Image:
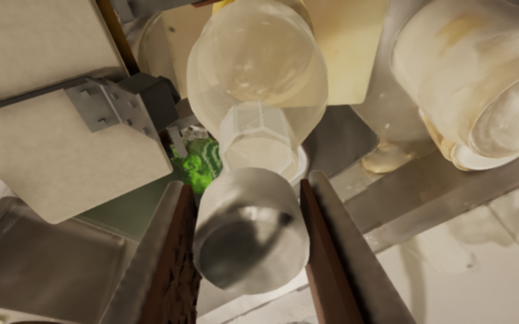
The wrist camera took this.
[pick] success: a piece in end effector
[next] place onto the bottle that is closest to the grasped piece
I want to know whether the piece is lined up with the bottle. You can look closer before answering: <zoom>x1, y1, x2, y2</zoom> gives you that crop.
<zoom>100, 64, 360, 324</zoom>
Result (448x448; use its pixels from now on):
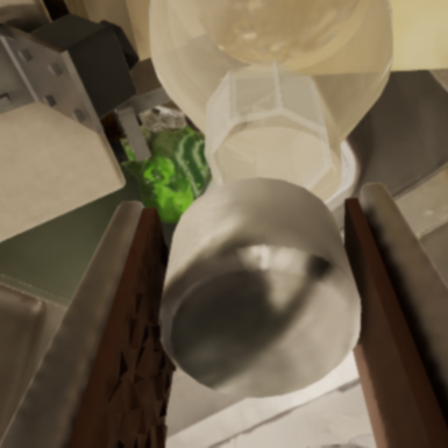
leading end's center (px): (257, 250)
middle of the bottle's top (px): (269, 160)
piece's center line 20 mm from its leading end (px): (262, 338)
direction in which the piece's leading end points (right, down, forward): [-0.07, -0.48, 0.87]
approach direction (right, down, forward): [-0.07, -0.68, 0.73]
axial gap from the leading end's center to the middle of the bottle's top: 1.52 cm
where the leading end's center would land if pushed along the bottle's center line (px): (254, 189)
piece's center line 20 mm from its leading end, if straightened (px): (263, 358)

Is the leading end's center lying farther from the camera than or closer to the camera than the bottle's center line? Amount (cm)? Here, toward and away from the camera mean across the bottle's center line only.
farther, 0.75 cm

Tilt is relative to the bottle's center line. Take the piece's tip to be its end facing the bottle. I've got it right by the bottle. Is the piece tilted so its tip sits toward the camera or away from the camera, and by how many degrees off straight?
Tip away from the camera, 14.0°

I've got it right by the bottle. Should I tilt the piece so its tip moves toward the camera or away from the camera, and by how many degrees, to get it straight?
Tip toward the camera, 14.0°

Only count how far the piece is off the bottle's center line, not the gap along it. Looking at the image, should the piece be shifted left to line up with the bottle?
No

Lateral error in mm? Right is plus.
-3.3 mm
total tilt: 14.0°
